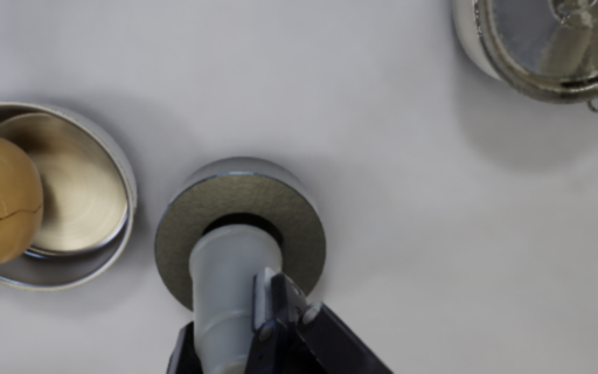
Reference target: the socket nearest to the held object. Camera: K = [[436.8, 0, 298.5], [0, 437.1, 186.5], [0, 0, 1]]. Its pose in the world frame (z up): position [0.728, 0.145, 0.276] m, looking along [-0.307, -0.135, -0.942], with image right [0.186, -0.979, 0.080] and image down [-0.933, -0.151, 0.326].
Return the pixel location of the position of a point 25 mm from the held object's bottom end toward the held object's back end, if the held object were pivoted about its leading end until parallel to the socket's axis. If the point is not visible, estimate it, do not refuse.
(233, 287)
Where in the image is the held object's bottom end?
(236, 260)
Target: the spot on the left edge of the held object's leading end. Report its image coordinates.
(189, 260)
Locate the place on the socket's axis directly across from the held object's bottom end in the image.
(241, 260)
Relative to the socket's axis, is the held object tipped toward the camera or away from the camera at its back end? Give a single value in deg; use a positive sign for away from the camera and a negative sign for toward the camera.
+11
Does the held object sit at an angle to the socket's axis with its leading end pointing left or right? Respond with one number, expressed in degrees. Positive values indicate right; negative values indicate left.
-7
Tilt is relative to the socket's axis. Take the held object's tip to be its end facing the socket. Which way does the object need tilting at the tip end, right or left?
Right
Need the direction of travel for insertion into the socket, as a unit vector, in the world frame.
[0.00, 0.00, -1.00]
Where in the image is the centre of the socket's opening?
(241, 253)
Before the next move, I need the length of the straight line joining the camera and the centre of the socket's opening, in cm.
23.3 cm
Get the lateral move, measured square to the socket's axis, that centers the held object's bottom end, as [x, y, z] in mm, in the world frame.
[0.4, -2.5, 0.0]
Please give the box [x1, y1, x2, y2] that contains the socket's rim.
[196, 212, 286, 292]
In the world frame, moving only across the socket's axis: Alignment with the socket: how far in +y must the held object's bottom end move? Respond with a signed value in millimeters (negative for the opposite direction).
-2.5
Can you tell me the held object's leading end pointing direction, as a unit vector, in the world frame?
[0.17, 0.13, -0.98]
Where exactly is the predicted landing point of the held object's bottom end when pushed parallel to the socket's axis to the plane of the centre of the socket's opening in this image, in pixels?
(236, 253)
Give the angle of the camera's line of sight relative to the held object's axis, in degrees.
40
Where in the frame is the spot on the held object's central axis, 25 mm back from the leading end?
(238, 295)
